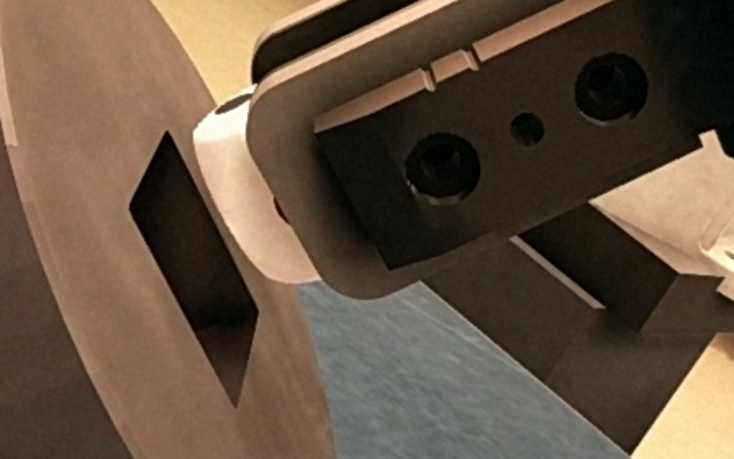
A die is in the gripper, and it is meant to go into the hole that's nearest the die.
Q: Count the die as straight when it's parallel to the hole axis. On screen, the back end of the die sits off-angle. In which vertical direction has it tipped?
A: Up
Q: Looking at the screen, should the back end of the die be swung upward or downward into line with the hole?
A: downward
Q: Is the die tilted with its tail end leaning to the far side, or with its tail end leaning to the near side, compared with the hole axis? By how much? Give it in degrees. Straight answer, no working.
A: 3° to the far side
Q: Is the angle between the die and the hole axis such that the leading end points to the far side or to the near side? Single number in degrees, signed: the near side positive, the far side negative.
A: 3
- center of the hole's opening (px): [200, 265]
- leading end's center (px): [233, 205]
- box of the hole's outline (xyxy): [126, 127, 259, 412]
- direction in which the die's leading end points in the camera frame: [-0.90, 0.43, -0.01]
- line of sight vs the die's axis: 79°
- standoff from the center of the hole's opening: 5 mm
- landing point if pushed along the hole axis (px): [186, 222]
